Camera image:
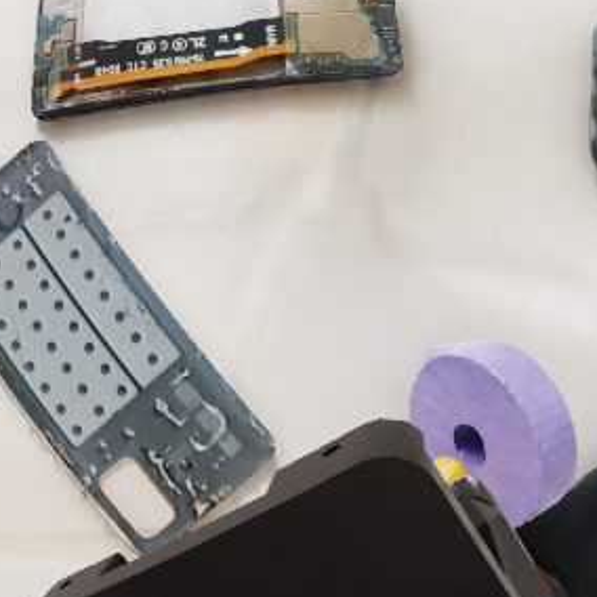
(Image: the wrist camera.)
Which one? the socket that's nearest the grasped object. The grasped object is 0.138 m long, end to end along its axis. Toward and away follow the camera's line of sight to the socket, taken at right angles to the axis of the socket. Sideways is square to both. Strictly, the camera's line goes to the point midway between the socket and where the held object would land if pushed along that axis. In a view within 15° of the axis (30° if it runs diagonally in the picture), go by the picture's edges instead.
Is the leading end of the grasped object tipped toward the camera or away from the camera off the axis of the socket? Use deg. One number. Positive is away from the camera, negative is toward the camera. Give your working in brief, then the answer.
Leading end at (458, 469)
10 mm back along its center line: (433, 490)
If it were straight, that would be at (432, 482)
The difference has a component of 3.2 px away from the camera
At about 1.88 px/mm, that's 3.2 / 1.88 = 1.7 mm
Its rear end leans asin(1.7 / 10) = 10° that way, so its leading end points toward the camera
Answer: -10
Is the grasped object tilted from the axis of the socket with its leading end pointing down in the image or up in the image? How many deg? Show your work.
Leading end at (458, 469)
10 mm back along its center line: (433, 490)
If it were straight, that would be at (432, 482)
The difference has a component of 7.6 px down in the image
At about 3.49 px/mm, that's 7.6 / 3.49 = 2.2 mm
Its rear end leans asin(2.2 / 10) = 13° that way, so its leading end points up in the image
Answer: Up, 13°
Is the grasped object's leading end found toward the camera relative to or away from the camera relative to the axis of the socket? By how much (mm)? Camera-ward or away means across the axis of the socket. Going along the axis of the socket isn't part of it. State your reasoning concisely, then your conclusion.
Leading end at (458, 469), socket at (469, 445)
Gap along the axis ≈ 3.0 mm
Pushed straight in, it lands at (465, 465)
Its miss has a component of 12.2 px away from the camera
Scale that way ≈ 2.04 px/mm
Offset = 12.2 / 2.04 = 6.0 mm
Answer: Away, 6.0 mm
